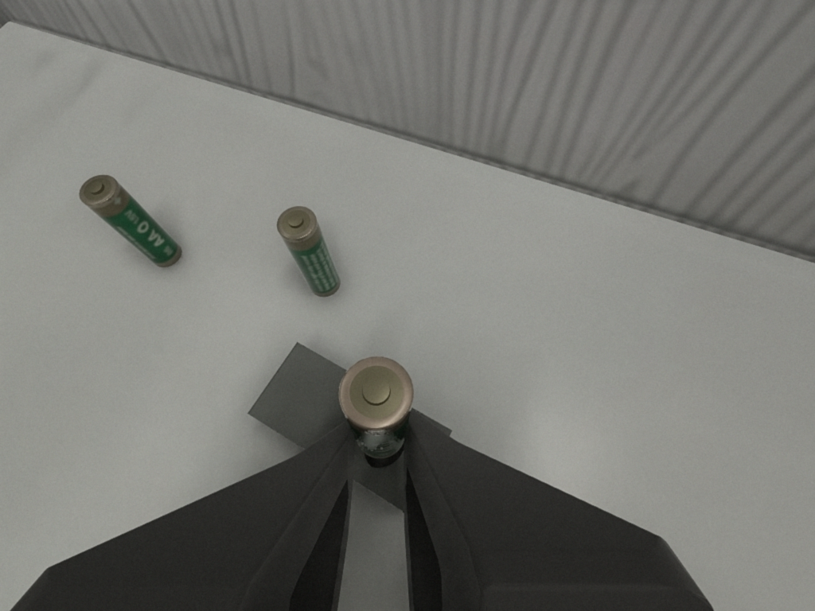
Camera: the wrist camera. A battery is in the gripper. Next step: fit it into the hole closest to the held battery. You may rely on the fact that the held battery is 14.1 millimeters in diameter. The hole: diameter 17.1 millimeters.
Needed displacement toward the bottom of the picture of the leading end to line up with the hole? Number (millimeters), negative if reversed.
+0.2
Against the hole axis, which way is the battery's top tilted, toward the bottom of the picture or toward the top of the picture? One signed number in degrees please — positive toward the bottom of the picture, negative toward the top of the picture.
-2
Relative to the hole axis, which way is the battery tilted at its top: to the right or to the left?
Right
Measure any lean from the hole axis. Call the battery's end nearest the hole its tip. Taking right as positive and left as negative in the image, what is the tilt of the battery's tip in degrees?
-4°
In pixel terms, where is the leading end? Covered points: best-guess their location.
(380, 433)
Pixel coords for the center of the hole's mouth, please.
(378, 438)
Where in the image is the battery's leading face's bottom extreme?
(380, 458)
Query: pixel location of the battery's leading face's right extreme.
(405, 433)
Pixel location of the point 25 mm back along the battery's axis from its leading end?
(378, 416)
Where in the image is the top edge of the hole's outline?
(379, 410)
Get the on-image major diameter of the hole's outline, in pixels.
57 px
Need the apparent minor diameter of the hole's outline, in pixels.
54 px
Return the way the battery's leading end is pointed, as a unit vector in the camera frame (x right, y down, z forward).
[-0.04, 0.42, 0.91]
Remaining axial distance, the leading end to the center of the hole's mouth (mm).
Hard to tell when looking along the axis: probably 9 to 24 mm. A look from the side would help.
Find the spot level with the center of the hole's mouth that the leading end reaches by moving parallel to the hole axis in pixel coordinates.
(384, 438)
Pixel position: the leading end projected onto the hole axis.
(374, 433)
